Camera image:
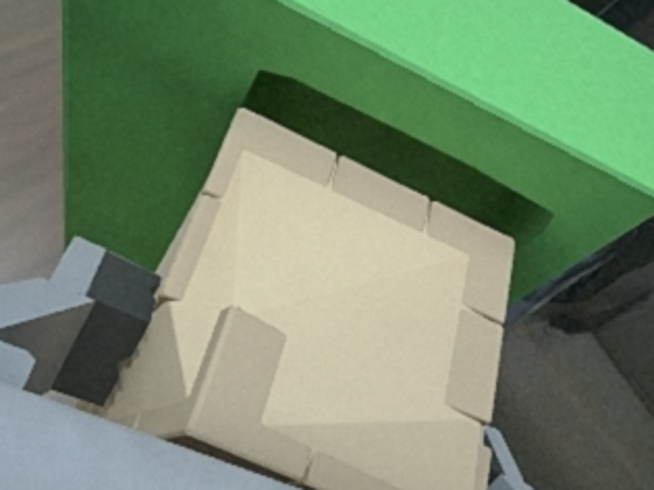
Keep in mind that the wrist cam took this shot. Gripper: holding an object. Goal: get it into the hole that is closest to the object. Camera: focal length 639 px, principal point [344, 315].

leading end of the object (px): [329, 244]
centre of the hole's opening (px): [352, 227]
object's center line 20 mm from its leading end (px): [304, 328]
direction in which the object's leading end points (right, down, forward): [0.23, -0.86, 0.45]
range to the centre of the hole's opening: 13.2 cm
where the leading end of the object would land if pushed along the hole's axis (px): [332, 234]
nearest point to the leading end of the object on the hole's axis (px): [349, 238]

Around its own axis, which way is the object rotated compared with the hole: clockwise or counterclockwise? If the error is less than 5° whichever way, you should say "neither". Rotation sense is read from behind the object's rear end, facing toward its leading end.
neither

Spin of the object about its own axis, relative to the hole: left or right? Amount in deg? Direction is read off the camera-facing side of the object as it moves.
1° right

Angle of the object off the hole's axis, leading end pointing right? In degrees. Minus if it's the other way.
0

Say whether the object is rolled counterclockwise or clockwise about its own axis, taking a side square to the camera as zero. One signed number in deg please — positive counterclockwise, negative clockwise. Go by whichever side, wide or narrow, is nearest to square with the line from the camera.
-13

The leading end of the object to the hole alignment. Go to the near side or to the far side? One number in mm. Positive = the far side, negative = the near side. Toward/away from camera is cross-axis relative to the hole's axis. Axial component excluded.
-4.4

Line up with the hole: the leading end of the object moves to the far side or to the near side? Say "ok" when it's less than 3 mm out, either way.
near side
